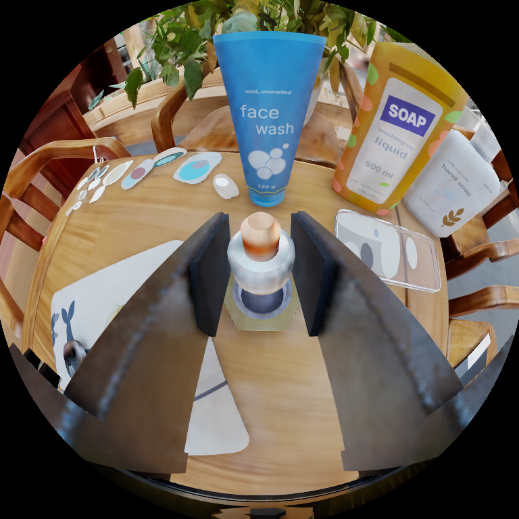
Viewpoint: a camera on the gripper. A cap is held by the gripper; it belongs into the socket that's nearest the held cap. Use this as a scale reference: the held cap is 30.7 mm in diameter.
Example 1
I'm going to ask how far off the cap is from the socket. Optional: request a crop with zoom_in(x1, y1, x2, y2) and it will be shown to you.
zoom_in(200, 190, 350, 340)
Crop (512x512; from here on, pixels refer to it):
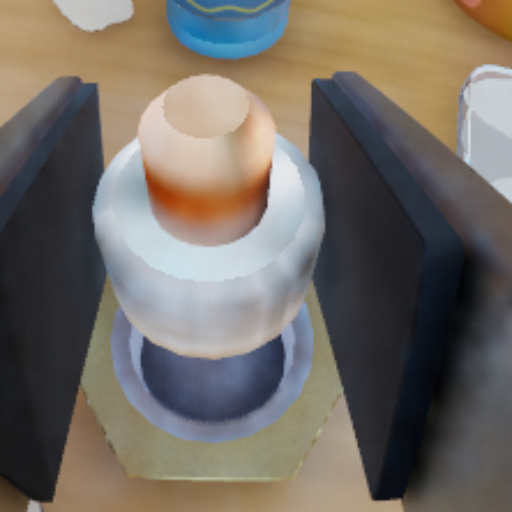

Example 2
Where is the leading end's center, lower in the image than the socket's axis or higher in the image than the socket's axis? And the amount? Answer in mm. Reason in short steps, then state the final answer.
Leading end at [211, 264], socket at [212, 340]
Gap along the axis ≈ 31.2 mm
Pushed straight in, it lands at [212, 315]
Its miss has a component of 25.2 px up in the image
Scale that way ≈ 4.82 px/mm
Offset = 25.2 / 4.82 = 5.2 mm
Answer: Higher, 5.2 mm

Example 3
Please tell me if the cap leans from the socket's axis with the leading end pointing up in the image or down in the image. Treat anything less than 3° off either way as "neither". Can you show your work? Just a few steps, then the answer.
Leading end at [211, 264]
30 mm back along its center line: [207, 141]
If it were straight, that would be at [208, 174]
The difference has a component of 34.9 px up in the image
At about 7.73 px/mm, that's 34.9 / 7.73 = 4.5 mm
Its top leans asin(4.5 / 30) = 9° that way, so its leading end points down in the image
Answer: Down

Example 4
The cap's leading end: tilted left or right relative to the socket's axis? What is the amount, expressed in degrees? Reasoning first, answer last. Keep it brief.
Leading end at [211, 264]
30 mm back along its center line: [207, 141]
If it were straight, that would be at [208, 174]
The difference has a component of 1.5 px left
At about 8.87 px/mm, that's 1.5 / 8.87 = 0.2 mm
Its top leans asin(0.2 / 30) = 0° that way
Answer: 0°

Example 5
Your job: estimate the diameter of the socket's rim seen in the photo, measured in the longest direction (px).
164 px

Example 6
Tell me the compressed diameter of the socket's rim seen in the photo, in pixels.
158 px

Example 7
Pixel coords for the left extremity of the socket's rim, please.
[129, 340]

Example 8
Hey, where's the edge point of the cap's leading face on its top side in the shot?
[210, 182]

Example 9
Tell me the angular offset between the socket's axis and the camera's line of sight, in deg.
12°

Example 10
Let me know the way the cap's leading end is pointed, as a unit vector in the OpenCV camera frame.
[0.03, 0.51, 0.86]
